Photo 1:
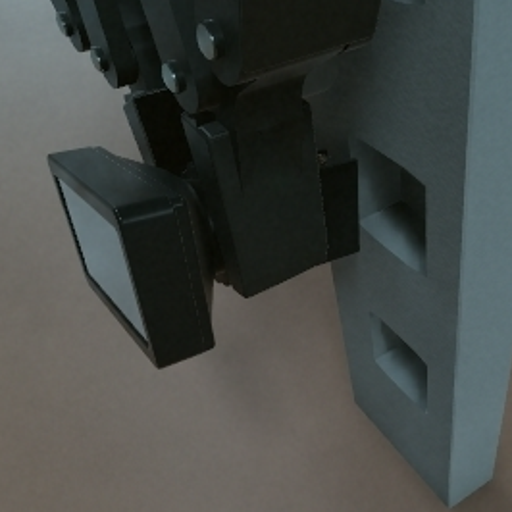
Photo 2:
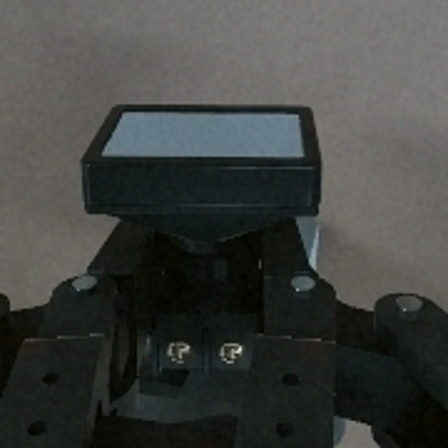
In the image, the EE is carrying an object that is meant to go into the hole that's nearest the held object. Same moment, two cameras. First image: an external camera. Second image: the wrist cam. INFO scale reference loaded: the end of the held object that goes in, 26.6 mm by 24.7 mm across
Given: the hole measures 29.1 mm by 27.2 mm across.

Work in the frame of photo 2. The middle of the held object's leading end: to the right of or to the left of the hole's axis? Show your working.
Leading end at (210,342), hole at (137,356)
Gap along the axis ≈ 5.7 mm
Pushed straight in, it lands at (209,364)
Its miss has a component of 71.6 px right
Scale that way ≈ 3.9 px/mm
Offset = 71.6 / 3.9 = 18.4 mm
Answer: Right

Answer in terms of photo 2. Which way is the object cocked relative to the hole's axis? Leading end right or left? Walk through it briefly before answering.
Leading end at (210,342)
50 mm back along its center line: (207,165)
If it were straight, that would be at (226,150)
The difference has a component of 19.9 px left
At about 4.1 px/mm, that's 19.9 / 4.1 = 4.9 mm
Its tail end leans asin(4.9 / 50) = 6° that way, so its leading end points right
Answer: Right

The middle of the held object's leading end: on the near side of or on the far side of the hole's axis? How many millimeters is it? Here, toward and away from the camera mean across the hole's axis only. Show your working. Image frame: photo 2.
Photo 2: leading end at (210,342), hole at (137,356)
Photo 1: leading end at (328,194), hole at (387,206)
Let g be the gap along the axis, d the offset away from photo 2's camera, and s the offset to the right in photo 2
s ≈ 18.4 mm
In photo 2 it looks 3.3 mm out along the axis: 0.86 g + 0.51 d - 0.03 s = 3.3
In photo 1 it looks -9.6 mm across the axis (down is positive): 0.91 d - 0.42 s = -9.6
Solving: g = 5.7 mm, d = -2.1 mm
Answer: Near side, 2.1 mm

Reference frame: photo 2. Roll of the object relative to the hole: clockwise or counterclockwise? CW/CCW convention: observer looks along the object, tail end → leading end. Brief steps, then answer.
Across its leading end, its midline runs from (159,341) to (262,343)
Matched to the hole, that would run from (161,334) to (261,350)
So it's rolled about 11° counterclockwise
Answer: Counterclockwise

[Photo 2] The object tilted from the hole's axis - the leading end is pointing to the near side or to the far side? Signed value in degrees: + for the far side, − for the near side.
+12

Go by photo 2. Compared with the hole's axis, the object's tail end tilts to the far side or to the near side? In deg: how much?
Near side, 12°

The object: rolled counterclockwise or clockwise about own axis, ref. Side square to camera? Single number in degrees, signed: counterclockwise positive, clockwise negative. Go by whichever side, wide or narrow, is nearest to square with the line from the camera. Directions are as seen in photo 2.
-6
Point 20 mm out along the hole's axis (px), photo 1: (317,243)
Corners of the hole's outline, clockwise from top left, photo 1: (347,130), (425,182), (426,280), (358,225)
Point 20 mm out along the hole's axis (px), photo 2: (143,281)
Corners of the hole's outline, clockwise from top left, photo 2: (107,320), (206,339), (175,401), (60,376)
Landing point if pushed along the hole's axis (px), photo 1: (346,185)

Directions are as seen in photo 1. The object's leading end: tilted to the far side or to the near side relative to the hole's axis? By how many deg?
Far side, 10°

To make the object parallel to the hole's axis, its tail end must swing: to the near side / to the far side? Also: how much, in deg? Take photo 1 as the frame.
Far side, 10°
